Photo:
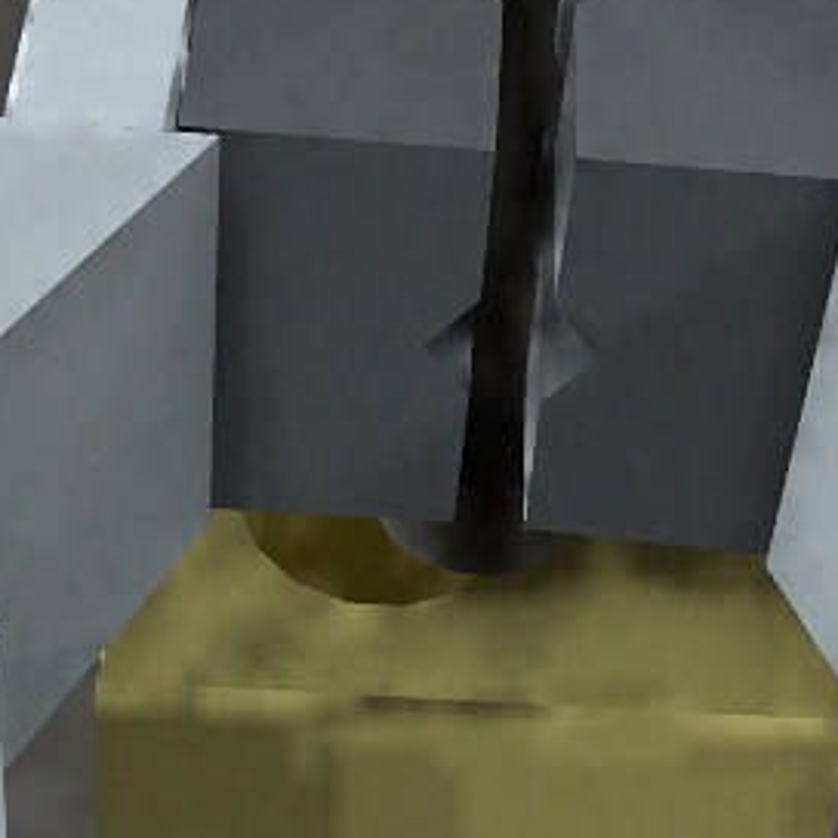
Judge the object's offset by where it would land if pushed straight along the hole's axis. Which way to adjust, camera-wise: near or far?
Far.

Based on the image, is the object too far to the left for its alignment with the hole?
No

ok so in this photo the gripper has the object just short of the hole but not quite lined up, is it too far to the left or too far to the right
too far to the right

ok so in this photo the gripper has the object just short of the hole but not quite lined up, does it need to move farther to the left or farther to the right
farther to the left

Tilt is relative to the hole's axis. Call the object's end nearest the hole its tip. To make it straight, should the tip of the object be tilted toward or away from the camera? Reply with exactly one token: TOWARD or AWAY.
AWAY

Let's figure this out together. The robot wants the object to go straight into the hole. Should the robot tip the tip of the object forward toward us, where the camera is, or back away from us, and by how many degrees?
Back away from us, 8 degrees.

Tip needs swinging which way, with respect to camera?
Away from the camera.
